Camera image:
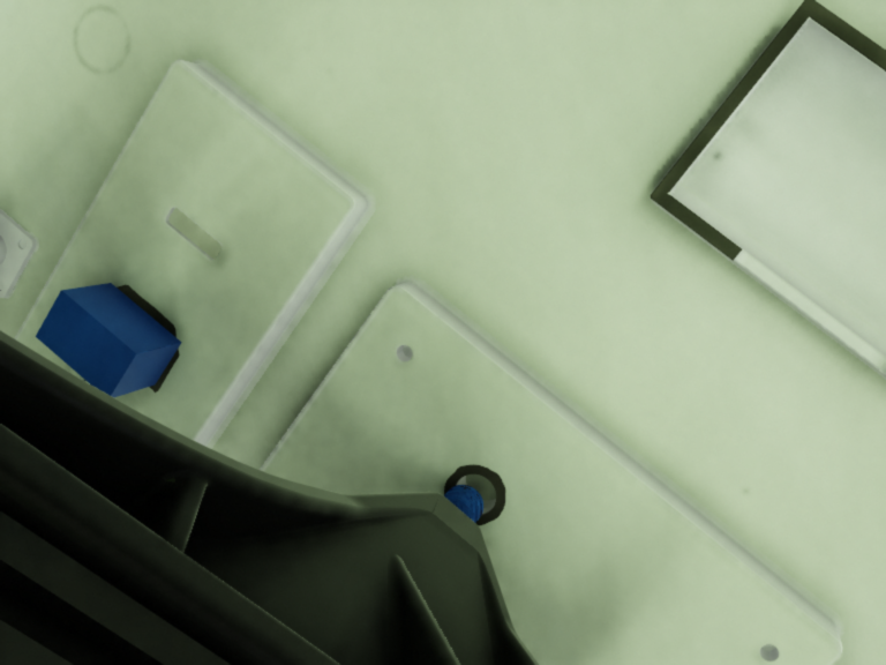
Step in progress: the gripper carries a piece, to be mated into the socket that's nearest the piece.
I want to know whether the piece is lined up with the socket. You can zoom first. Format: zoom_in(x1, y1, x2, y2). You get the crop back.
zoom_in(380, 440, 500, 560)
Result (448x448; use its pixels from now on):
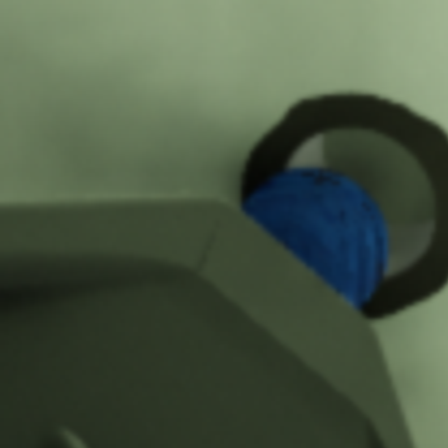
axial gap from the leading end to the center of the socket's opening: 1.1 mm
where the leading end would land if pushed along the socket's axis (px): [319, 232]
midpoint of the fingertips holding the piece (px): [151, 356]
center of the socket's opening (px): [356, 206]

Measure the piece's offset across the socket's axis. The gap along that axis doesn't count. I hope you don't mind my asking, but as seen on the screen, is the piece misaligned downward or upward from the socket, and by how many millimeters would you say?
Downward, 1.7 mm
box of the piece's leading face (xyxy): [241, 165, 389, 312]
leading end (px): [315, 239]
